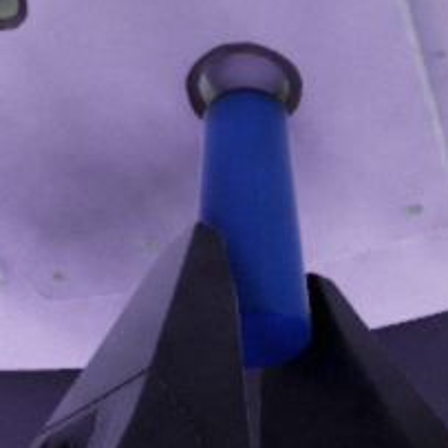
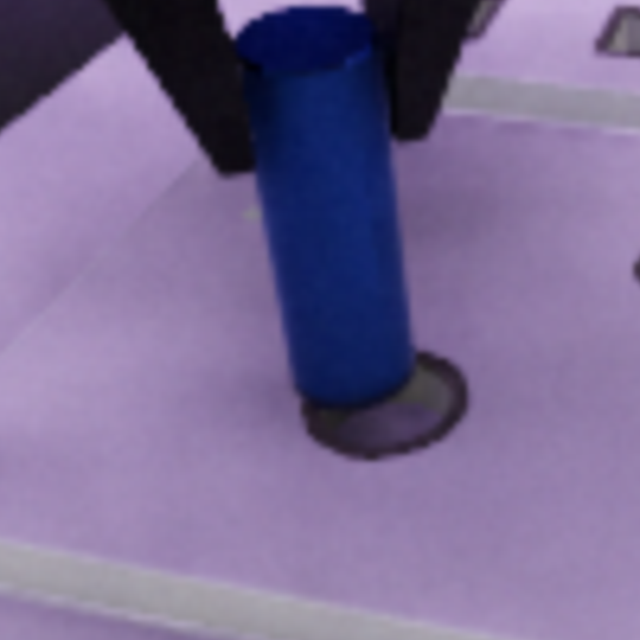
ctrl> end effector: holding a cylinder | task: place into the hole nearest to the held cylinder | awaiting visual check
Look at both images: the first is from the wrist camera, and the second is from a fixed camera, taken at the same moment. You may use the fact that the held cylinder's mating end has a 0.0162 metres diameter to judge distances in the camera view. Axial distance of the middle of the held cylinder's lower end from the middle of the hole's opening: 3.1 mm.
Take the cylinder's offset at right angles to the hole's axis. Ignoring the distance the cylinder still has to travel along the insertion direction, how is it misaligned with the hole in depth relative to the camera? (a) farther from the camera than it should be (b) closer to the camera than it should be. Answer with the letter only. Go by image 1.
a
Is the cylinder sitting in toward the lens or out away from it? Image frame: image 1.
out
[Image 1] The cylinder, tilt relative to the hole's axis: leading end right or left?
Left
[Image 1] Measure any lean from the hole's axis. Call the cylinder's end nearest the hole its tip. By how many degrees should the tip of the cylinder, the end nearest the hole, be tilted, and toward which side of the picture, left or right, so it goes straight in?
2° to the right
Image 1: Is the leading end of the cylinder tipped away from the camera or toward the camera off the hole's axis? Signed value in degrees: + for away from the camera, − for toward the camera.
1
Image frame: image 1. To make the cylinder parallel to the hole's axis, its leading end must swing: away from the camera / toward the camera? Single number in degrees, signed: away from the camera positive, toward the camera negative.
-1
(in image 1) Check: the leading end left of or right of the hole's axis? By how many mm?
Right, 0.6 mm
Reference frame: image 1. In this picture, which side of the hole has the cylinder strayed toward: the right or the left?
It has strayed toward the right.
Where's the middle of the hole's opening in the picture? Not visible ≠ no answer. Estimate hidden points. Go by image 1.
(244, 90)
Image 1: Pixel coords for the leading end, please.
(245, 119)
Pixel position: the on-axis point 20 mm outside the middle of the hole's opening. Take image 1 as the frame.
(240, 162)
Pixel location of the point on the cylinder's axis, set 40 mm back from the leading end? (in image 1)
(249, 286)
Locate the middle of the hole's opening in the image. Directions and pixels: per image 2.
(385, 400)
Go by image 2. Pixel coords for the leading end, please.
(354, 371)
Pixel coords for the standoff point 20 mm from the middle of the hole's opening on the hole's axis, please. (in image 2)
(371, 277)
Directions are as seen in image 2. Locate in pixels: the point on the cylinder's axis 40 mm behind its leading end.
(315, 111)
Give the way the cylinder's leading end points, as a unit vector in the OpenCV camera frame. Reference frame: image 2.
[0.00, 0.82, 0.57]
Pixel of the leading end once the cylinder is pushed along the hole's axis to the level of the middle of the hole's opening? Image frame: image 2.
(356, 389)
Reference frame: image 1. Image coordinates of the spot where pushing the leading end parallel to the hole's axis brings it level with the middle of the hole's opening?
(246, 109)
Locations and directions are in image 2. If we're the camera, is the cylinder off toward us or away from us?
away from us
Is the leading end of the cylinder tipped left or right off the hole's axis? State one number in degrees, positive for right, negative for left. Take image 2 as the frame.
1
